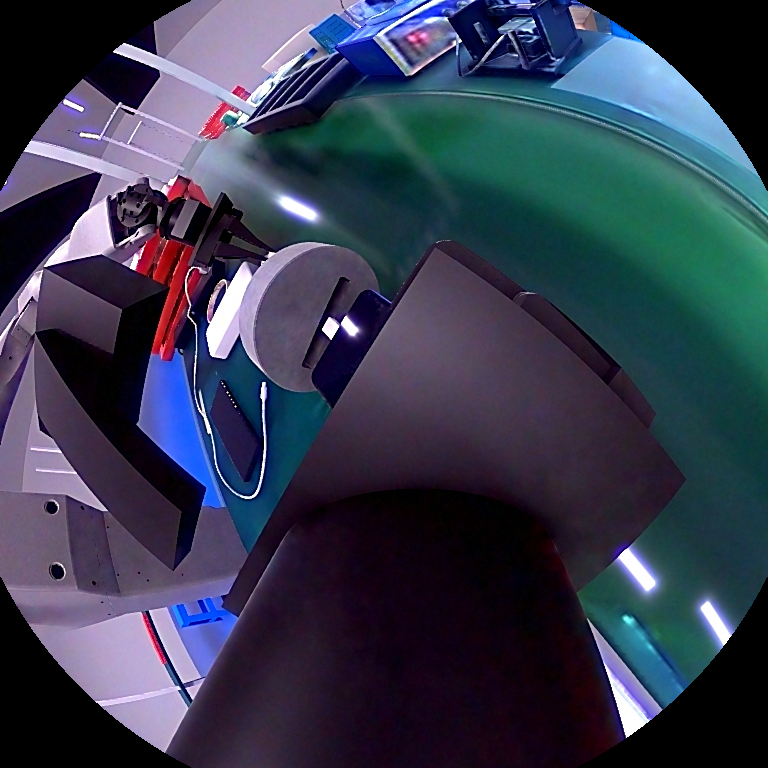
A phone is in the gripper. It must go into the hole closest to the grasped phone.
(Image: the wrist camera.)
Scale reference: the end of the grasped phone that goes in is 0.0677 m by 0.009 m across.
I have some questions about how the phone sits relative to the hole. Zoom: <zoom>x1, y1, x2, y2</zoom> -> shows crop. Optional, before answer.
<zoom>270, 220, 440, 390</zoom>
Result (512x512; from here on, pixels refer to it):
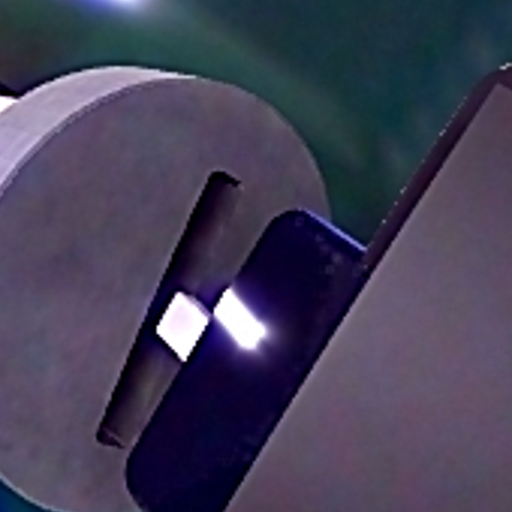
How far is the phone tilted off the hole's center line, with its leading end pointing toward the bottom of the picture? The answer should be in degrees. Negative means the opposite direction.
-11
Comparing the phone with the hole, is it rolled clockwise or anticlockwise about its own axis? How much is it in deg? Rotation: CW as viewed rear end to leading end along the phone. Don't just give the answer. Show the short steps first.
Across its leading end, its midline runs from (162, 333) to (186, 293)
Matched to the hole, that would run from (162, 333) to (186, 293)
So it's rolled about 0°
=> 0°
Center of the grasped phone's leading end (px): (174, 313)
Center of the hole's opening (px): (167, 311)
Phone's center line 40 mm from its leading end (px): (262, 402)
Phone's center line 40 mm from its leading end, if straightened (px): (288, 373)
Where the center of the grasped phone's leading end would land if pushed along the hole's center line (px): (168, 310)
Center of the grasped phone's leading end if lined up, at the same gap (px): (173, 314)
